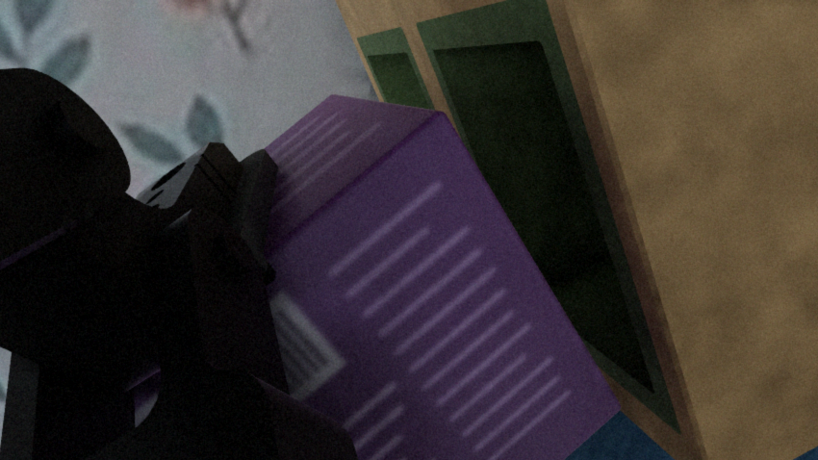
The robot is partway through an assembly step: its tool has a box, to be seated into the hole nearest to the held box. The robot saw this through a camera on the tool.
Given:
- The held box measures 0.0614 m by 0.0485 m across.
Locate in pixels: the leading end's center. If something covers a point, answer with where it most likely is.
(469, 239)
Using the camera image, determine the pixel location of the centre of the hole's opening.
(533, 206)
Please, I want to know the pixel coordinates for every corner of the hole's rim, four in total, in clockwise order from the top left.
(432, 50), (540, 40), (655, 395), (529, 295)
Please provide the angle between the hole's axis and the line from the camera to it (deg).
72 degrees
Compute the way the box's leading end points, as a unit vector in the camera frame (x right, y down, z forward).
[0.77, -0.64, 0.07]
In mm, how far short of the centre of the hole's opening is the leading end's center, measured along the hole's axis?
14.5 mm
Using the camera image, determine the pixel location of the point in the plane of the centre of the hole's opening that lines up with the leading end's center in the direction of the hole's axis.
(539, 202)
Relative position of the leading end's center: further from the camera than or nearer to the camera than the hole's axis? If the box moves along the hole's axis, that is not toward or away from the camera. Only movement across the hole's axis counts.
Nearer
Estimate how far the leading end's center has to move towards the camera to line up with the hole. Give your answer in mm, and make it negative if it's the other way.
-4.2
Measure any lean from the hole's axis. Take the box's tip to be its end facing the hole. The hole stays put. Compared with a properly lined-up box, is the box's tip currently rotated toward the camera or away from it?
The tip is rotated 2° away from the camera.
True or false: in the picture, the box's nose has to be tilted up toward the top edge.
False
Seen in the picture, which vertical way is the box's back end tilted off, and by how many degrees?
Down, 12°
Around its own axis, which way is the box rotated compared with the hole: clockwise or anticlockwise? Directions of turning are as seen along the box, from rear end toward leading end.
Clockwise
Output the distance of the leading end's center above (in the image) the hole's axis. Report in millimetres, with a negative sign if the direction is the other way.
0.0
